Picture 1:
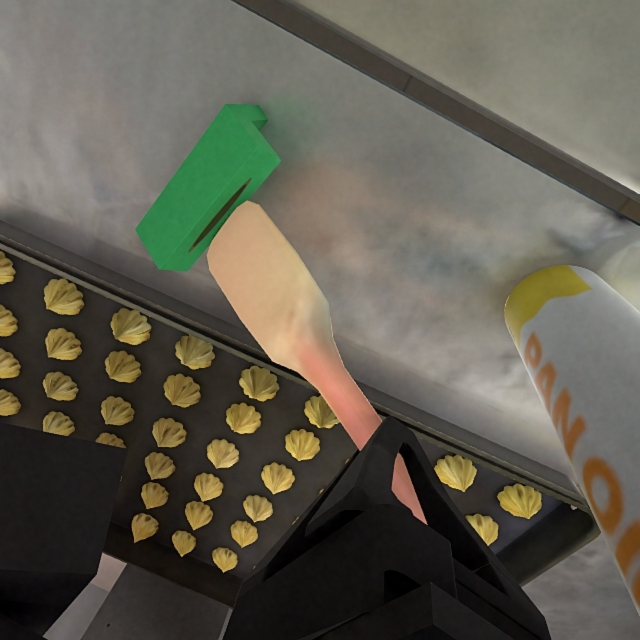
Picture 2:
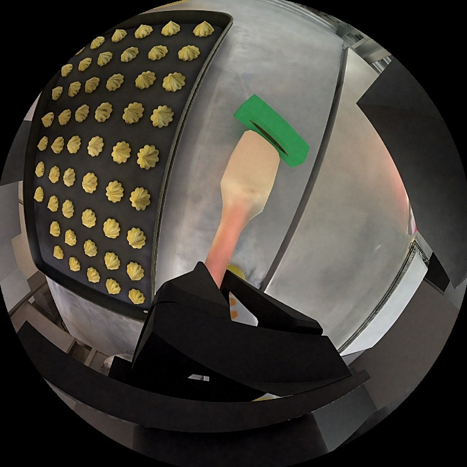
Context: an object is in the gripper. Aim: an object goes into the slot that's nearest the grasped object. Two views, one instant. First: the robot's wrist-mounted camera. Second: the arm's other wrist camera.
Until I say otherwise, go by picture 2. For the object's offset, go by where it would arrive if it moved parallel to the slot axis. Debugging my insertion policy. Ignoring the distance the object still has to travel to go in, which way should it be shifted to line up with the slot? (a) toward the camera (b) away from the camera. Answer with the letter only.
a

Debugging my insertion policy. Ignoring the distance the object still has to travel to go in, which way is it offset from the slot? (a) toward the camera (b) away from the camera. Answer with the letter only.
b

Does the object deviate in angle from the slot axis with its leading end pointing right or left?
left

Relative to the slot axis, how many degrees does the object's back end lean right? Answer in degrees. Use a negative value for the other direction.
7

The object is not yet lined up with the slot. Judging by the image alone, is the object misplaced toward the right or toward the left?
Toward the left

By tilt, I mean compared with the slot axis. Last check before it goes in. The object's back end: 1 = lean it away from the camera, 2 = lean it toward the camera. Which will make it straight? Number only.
1

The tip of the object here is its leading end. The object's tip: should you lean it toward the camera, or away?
toward
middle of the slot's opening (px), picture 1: (218, 217)
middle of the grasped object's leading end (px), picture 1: (224, 225)
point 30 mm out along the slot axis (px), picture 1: (244, 256)
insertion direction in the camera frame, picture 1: [-0.56, -0.79, 0.24]
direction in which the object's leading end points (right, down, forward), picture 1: [-0.54, -0.74, 0.40]
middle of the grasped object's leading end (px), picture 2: (265, 140)
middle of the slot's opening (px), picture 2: (269, 137)
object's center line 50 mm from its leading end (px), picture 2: (253, 169)
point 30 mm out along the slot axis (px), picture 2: (259, 153)
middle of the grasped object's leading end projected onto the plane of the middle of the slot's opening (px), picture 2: (266, 138)
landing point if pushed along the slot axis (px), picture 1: (220, 220)
